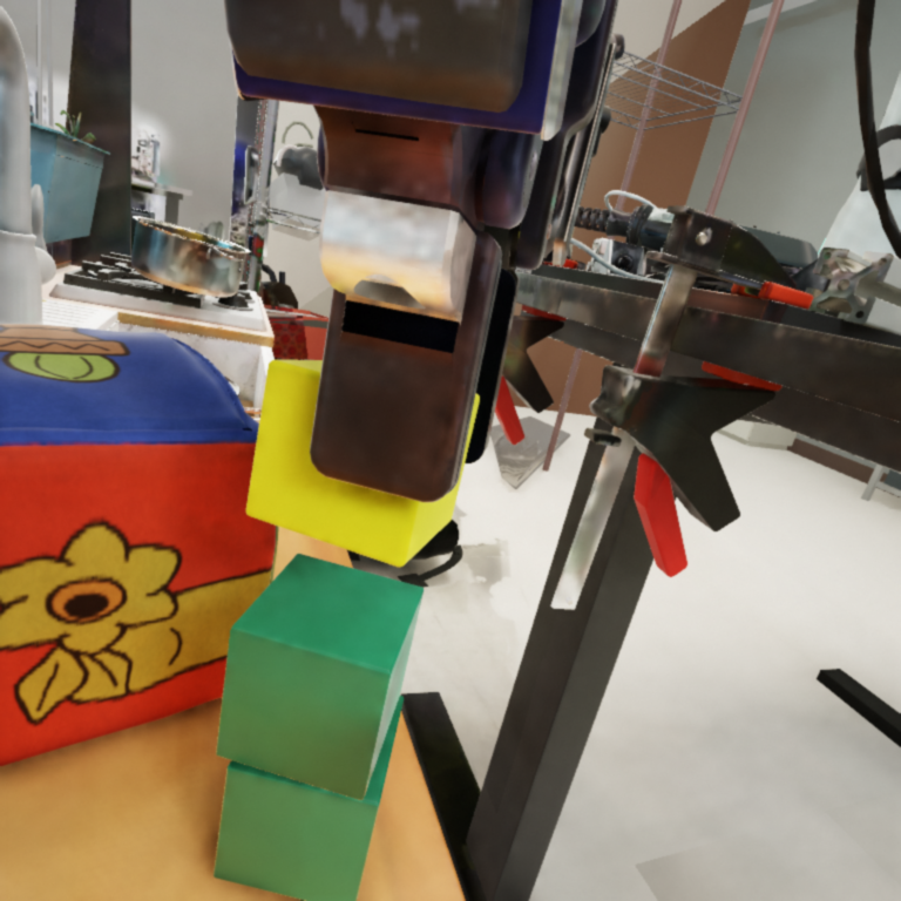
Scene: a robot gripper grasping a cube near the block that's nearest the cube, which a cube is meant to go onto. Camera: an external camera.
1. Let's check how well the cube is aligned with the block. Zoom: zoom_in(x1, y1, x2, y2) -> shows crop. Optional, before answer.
zoom_in(80, 470, 420, 810)
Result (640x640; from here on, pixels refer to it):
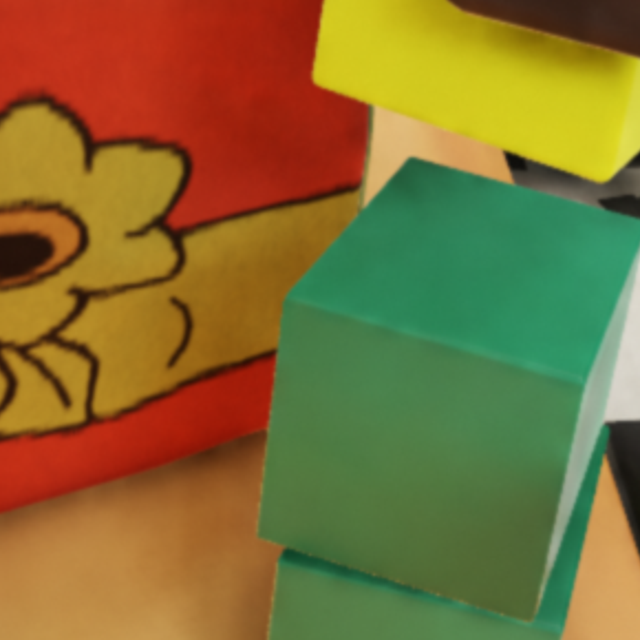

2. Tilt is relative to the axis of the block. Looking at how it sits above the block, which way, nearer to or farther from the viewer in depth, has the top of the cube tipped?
Away from the viewer

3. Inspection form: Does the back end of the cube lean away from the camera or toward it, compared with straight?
The back end leans 5° away from the camera.

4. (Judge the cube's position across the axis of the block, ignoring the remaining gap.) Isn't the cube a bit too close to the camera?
No

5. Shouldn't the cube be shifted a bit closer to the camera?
Yes

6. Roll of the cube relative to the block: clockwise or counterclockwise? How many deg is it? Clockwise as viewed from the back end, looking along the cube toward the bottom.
8° clockwise

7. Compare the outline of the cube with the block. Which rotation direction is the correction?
Counterclockwise

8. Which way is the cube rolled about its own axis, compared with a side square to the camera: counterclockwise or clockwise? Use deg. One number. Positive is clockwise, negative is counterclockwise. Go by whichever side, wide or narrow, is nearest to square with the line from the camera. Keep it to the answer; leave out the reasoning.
21

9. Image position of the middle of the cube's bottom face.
[522, 92]

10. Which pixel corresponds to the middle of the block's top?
[486, 251]

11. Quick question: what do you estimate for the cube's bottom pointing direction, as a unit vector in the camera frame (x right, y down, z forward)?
[-0.23, 0.95, 0.21]

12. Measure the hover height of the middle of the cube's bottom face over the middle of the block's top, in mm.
18.2

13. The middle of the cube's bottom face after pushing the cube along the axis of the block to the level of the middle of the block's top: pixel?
[493, 249]

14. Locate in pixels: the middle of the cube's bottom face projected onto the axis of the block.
[515, 94]
